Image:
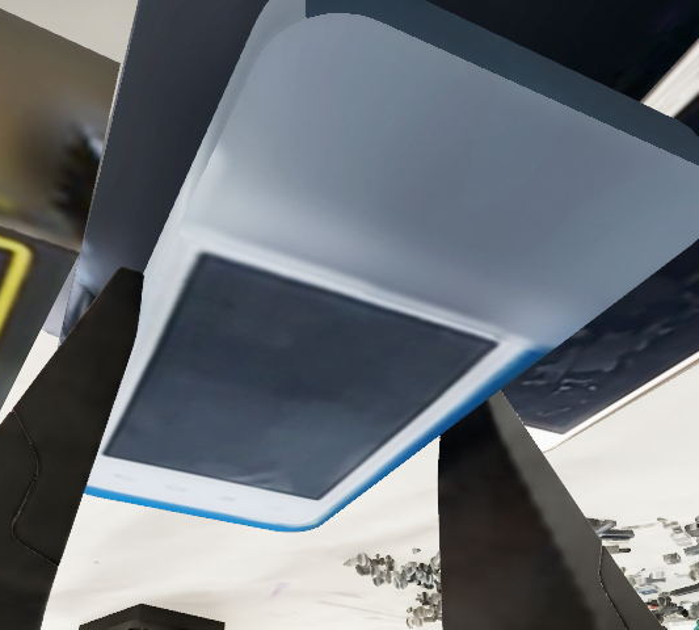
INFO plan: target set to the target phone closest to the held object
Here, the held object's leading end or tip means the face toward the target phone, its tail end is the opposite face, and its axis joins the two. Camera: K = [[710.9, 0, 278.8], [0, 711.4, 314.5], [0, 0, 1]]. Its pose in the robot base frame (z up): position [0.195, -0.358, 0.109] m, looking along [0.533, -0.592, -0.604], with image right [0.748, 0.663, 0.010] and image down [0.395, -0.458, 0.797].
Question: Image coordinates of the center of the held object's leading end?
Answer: (303, 337)

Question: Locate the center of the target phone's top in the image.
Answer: (308, 227)

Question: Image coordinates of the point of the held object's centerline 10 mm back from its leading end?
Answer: (303, 385)

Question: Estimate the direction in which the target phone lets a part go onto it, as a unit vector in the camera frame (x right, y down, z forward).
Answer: [-0.01, -0.80, 0.60]

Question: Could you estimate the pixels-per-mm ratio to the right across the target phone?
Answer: 5.5

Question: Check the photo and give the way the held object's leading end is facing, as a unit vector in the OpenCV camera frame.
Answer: [0.03, -0.79, 0.62]

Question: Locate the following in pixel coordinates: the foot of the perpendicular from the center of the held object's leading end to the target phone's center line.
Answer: (312, 304)

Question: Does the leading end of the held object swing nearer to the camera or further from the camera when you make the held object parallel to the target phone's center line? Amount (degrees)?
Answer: Nearer, 0.9°

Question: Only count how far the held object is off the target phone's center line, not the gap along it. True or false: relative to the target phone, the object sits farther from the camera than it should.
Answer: True

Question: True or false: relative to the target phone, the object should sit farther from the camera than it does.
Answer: False

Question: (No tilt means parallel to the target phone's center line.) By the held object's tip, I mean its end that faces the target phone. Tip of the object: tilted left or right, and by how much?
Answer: Right by 2.0°

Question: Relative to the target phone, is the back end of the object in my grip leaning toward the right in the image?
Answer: No

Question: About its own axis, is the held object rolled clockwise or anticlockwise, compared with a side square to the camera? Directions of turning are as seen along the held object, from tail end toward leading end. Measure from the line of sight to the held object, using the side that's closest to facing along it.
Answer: Clockwise

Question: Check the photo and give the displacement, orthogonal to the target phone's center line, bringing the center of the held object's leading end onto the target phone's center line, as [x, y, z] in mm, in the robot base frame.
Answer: [-5.5, 8.0, 0.0]

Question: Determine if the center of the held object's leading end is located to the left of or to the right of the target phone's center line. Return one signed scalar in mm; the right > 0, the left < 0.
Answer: -2

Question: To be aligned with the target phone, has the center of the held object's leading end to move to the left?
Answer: No

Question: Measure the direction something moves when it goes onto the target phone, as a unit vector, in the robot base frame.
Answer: [0.00, 0.00, -1.00]

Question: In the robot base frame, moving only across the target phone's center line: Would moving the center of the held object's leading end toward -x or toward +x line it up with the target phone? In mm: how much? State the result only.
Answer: -x, 5 mm

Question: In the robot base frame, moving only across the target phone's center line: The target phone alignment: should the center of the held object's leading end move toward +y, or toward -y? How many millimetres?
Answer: +y, 8 mm

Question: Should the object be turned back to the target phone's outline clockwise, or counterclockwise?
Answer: counterclockwise

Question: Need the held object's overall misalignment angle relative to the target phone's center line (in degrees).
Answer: 2.2°
